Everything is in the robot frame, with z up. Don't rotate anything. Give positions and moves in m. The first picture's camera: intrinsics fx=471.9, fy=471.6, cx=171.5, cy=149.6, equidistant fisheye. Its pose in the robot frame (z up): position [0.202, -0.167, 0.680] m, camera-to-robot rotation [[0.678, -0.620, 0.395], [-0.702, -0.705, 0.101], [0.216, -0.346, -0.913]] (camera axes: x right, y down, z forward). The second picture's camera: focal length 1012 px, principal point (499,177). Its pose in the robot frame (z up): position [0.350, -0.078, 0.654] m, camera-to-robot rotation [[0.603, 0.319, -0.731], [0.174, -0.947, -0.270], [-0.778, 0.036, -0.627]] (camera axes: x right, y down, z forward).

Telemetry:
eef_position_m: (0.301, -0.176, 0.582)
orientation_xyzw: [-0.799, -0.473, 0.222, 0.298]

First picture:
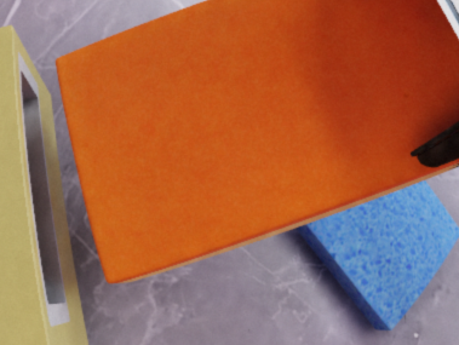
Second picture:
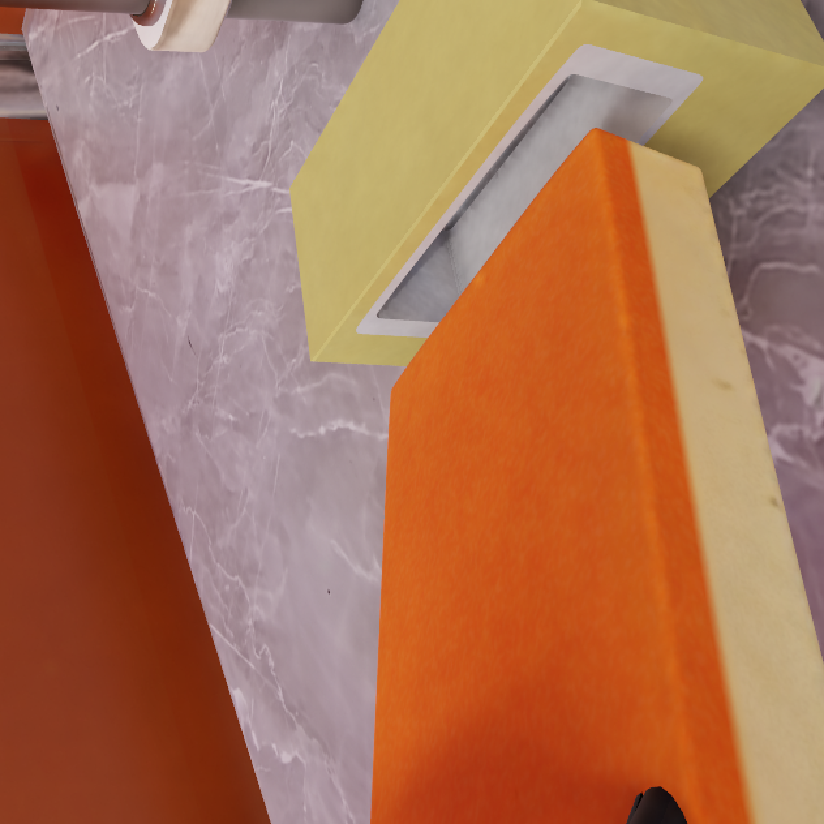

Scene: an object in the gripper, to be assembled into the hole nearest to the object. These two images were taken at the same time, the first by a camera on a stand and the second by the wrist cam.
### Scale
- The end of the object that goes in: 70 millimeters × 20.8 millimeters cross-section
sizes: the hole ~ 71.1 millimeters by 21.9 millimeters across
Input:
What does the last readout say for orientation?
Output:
[-0.799, -0.473, 0.222, 0.298]
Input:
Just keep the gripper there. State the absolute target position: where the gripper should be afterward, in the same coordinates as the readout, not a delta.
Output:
(0.301, -0.176, 0.582)
